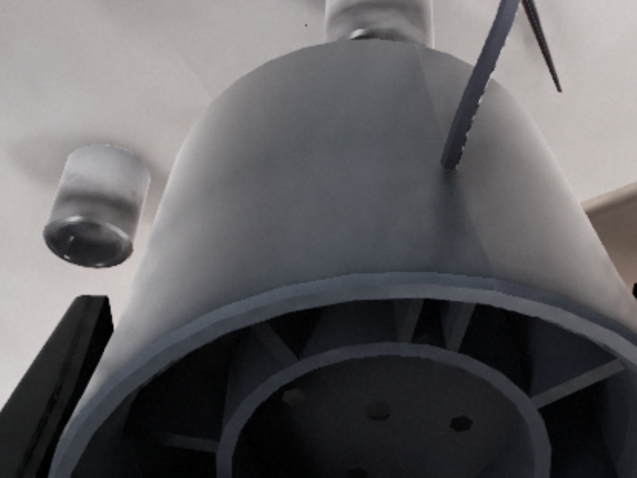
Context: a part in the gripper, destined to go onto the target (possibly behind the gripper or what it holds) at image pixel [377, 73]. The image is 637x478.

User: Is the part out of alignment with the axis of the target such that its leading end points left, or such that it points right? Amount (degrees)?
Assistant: 3° left
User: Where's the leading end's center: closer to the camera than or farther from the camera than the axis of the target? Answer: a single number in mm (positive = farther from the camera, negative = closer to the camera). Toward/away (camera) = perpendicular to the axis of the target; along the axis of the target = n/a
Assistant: 0.5
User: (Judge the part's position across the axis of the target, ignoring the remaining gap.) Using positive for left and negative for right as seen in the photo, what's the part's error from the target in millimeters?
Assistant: +1.8 mm
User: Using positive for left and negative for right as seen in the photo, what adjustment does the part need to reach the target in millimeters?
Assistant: -1.8 mm
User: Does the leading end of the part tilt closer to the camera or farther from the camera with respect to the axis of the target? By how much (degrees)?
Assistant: 21° farther
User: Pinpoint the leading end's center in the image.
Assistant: (363, 219)
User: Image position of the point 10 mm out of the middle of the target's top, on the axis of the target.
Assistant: (377, 120)
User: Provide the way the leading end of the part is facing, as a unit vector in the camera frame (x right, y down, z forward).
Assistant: [-0.02, -0.44, 0.90]
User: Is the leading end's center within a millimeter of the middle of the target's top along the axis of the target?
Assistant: no
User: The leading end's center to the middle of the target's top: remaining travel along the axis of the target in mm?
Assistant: 27.7 mm
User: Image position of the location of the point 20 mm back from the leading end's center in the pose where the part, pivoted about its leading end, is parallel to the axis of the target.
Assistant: (360, 358)
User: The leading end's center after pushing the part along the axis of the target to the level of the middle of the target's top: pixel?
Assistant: (366, 75)
